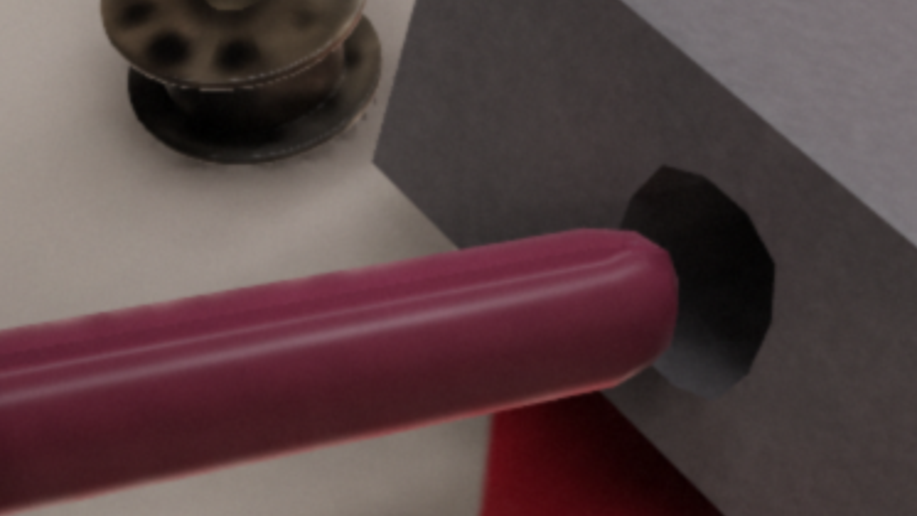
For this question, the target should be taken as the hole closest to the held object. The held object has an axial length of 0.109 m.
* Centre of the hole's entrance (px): (688, 283)
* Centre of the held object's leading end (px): (673, 293)
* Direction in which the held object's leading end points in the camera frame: [0.90, -0.21, 0.39]
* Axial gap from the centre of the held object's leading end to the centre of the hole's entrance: 0.002 m
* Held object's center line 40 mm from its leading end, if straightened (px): (165, 417)
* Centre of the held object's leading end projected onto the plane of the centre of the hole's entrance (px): (692, 288)
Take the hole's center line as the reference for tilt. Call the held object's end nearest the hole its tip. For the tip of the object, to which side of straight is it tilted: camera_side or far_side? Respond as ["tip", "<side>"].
["tip", "camera_side"]
